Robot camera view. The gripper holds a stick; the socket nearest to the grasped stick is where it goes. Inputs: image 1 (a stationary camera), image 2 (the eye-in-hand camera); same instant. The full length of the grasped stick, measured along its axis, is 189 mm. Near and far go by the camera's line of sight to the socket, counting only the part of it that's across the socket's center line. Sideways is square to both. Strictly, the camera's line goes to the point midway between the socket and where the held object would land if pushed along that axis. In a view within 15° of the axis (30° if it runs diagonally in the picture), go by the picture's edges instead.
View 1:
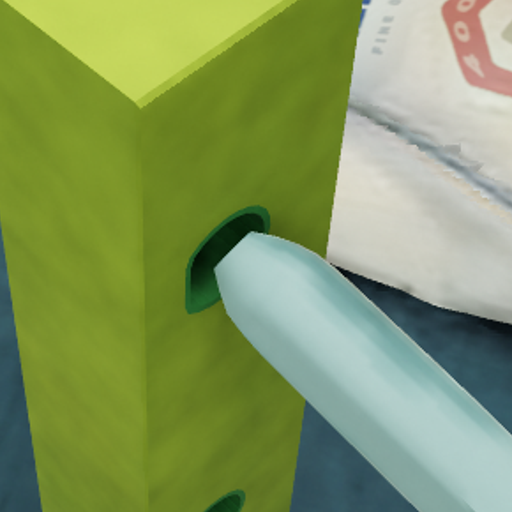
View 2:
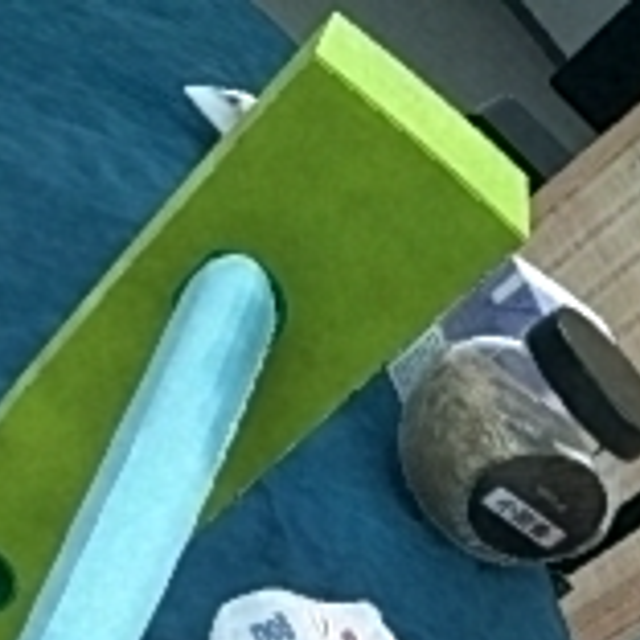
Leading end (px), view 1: [232, 250]
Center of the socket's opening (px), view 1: [223, 260]
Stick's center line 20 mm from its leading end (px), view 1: [349, 363]
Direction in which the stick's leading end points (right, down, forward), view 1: [-0.70, -0.70, 0.14]
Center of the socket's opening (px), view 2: [228, 302]
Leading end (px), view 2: [242, 271]
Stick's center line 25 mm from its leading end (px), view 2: [189, 390]
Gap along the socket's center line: 3 mm
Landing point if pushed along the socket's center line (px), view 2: [246, 263]
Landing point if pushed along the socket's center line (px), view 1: [213, 234]
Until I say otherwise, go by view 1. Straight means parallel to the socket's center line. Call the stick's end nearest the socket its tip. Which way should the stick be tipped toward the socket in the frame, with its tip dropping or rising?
dropping
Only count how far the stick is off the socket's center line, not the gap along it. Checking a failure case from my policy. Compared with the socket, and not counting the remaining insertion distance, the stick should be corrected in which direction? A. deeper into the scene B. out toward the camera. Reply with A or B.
A
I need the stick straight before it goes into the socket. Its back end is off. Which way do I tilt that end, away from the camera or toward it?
Toward the camera.
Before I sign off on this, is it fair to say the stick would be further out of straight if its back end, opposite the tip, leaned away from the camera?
Yes
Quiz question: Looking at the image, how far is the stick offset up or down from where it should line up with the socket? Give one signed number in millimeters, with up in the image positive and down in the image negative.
+2 mm
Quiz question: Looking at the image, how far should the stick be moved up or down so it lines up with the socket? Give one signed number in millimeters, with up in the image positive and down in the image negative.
-2 mm
